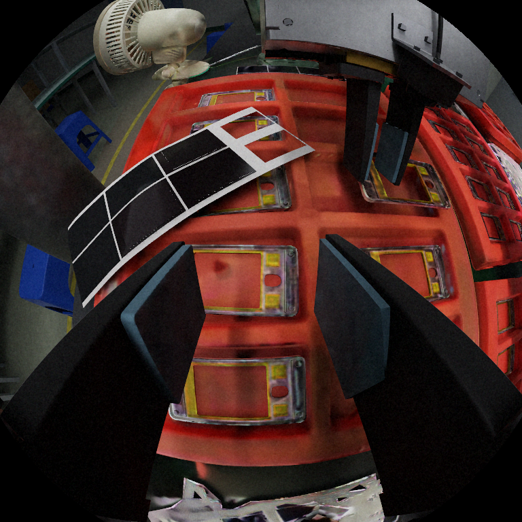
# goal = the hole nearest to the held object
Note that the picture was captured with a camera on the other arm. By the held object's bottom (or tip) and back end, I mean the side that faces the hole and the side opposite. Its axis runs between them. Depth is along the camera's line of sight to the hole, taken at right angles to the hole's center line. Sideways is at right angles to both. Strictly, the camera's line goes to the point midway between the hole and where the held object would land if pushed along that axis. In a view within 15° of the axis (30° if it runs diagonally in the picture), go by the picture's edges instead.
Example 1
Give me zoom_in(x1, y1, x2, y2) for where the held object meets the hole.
zoom_in(232, 30, 522, 320)
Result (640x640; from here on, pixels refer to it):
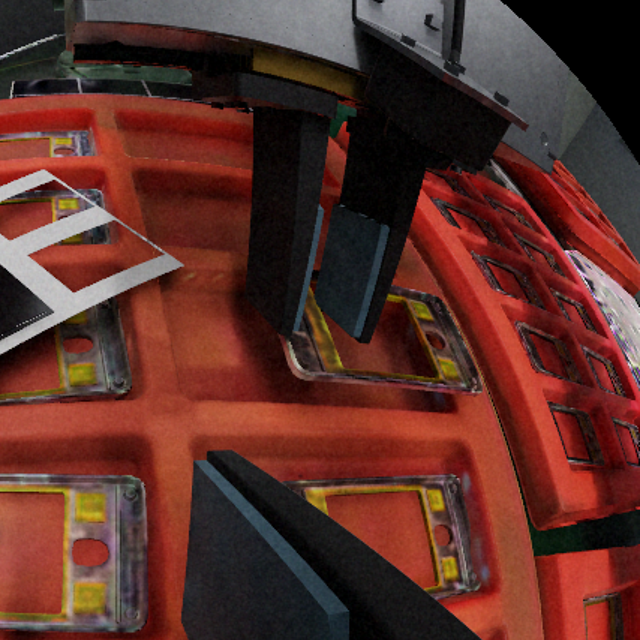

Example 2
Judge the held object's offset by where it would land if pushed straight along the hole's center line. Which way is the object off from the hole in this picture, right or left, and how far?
Right, 17.1 mm

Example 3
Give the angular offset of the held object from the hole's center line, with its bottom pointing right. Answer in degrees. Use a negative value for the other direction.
0
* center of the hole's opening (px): (323, 334)
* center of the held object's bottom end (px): (379, 333)
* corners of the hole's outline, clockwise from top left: (155, 263), (406, 294), (458, 413), (185, 403)
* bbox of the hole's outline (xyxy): [155, 263, 458, 413]
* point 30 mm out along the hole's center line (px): (357, 284)
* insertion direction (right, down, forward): [0.02, 0.30, 0.96]
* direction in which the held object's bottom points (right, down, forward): [0.01, 0.29, 0.96]
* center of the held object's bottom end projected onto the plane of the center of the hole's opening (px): (361, 355)
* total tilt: 0°
